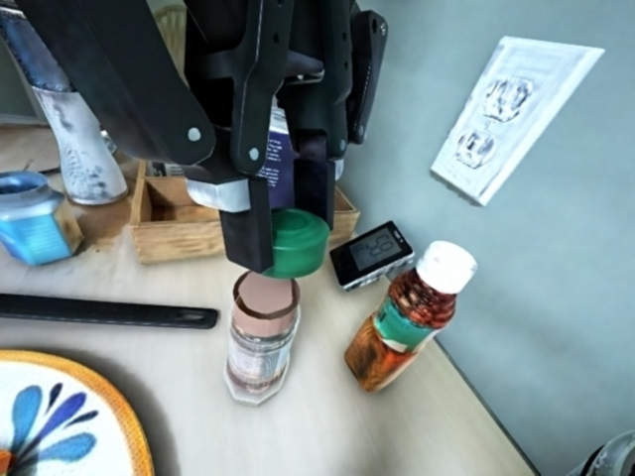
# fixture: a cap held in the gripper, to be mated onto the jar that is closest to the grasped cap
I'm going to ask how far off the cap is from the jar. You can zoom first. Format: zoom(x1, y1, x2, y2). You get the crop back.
zoom(190, 180, 360, 350)
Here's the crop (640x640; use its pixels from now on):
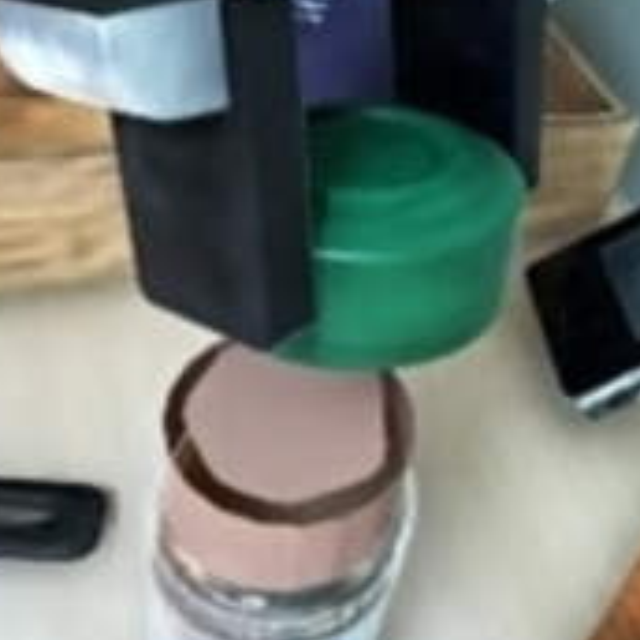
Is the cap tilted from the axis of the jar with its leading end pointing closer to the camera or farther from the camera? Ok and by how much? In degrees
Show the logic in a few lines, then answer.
If it were straight, the cap would be seen about 47° from end-on
It's seen about 57° from end-on
Its upper end leans 57 - 47 = 10° farther from the camera, so its leading end points closer to the camera
So: 10° closer
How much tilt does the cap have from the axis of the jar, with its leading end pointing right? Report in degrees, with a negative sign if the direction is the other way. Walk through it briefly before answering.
Leading end at (356, 276)
10 mm back along its center line: (359, 209)
If it were straight, that would be at (366, 218)
The difference has a component of 8.2 px left
At about 7.95 px/mm, that's 8.2 / 7.95 = 1.0 mm
Its upper end leans asin(1.0 / 10) = 6° that way, so its leading end points right
So: 6
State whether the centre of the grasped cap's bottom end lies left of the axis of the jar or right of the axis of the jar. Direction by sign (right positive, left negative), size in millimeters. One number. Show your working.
Leading end at (356, 276), jar at (291, 410)
Gap along the axis ≈ 23.1 mm
Pushed straight on, it lands at (335, 390)
Its miss has a component of 40.4 px right
Scale that way ≈ 6.96 px/mm
Offset = 40.4 / 6.96 = 5.8 mm
So: 5.8
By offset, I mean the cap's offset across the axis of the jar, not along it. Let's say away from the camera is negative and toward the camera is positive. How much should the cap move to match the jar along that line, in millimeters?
+4.7 mm
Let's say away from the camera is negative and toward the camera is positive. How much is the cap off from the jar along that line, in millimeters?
-4.7 mm
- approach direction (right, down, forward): [-0.21, 0.76, 0.61]
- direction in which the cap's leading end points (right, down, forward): [-0.10, 0.87, 0.48]
